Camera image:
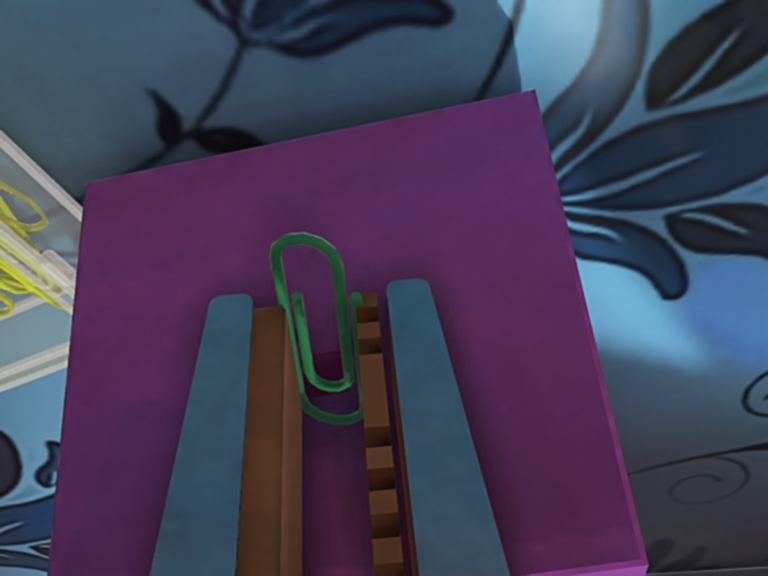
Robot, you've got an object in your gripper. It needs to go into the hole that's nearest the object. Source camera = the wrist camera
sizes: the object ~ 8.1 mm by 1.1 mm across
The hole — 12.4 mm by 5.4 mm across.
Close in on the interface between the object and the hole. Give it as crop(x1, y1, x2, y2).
crop(110, 146, 540, 576)
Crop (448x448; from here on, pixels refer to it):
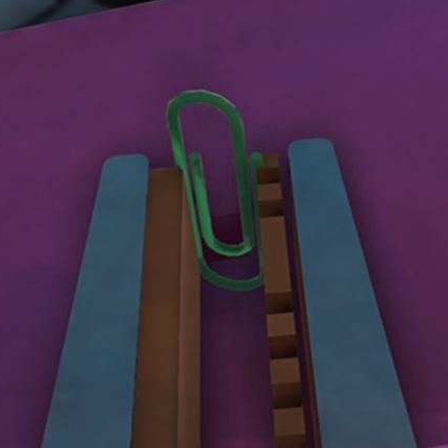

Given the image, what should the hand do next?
Swing the object's tail end 9° left and 13° toward the bottom of the picture, pivoting on its leading end. Twist it 14° counterclockwise, as seen from its tail end. Shift the object 4.8 mm left and 6.1 mm toward the top of the picture. Then push it straight in.

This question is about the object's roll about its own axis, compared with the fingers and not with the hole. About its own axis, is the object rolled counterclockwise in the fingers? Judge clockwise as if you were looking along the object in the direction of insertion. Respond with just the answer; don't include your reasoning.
No
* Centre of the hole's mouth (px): [197, 241]
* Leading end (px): [234, 288]
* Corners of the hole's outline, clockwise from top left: [143, 229], [249, 210], [253, 255], [144, 273]
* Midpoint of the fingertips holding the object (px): [226, 213]
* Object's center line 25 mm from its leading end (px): [213, 128]
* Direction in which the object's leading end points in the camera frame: [0.03, 0.66, 0.75]
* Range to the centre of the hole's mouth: 10.0 cm
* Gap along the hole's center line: 1.1 mm
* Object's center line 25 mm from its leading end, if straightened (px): [159, 186]
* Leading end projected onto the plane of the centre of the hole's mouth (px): [237, 291]
